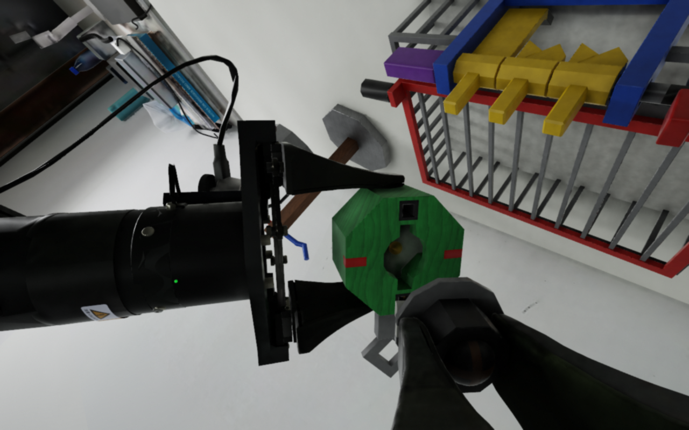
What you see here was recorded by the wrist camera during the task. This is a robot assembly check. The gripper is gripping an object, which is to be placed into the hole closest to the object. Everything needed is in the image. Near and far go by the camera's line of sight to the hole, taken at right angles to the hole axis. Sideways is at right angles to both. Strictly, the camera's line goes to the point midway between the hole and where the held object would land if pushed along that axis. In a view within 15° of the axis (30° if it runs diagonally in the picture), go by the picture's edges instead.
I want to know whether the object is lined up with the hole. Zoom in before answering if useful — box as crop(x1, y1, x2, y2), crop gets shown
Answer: crop(330, 190, 570, 430)
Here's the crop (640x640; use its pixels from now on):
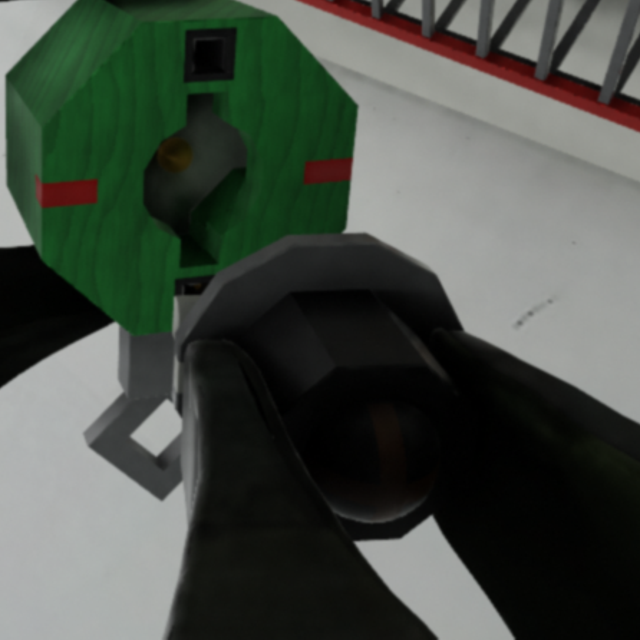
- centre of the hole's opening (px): (202, 182)
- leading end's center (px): (282, 306)
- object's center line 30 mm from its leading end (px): (363, 445)
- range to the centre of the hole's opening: 17.1 cm
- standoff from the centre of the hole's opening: 38.2 mm
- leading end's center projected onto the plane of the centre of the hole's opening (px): (189, 209)
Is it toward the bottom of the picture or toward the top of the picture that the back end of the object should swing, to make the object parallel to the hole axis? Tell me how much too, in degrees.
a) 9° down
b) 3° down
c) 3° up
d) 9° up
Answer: d
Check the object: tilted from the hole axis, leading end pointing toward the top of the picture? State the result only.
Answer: yes
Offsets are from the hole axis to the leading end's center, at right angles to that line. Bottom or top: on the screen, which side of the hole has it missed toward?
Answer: bottom
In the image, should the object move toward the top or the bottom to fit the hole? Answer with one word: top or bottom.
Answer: top
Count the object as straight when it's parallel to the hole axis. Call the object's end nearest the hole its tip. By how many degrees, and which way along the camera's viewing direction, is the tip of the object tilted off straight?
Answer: 4° away from the camera
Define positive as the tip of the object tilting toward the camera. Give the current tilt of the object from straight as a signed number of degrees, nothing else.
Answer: -4
